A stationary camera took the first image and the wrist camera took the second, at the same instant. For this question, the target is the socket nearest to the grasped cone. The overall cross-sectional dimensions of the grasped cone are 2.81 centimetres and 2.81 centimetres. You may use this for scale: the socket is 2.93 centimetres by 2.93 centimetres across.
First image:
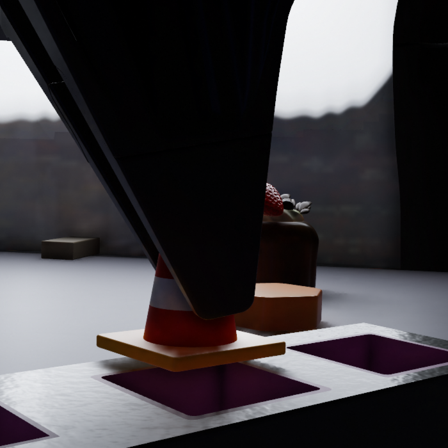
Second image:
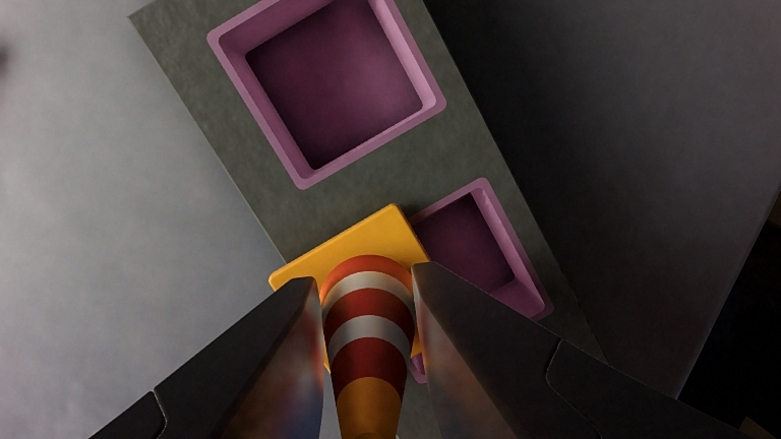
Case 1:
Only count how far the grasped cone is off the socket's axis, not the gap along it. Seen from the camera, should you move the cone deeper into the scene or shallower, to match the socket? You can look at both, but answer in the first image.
Shallower
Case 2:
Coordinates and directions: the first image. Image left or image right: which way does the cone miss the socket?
Image left
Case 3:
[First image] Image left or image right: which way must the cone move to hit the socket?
Image right
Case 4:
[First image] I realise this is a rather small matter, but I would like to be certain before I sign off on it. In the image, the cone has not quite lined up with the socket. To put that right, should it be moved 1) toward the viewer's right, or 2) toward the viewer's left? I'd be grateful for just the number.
1
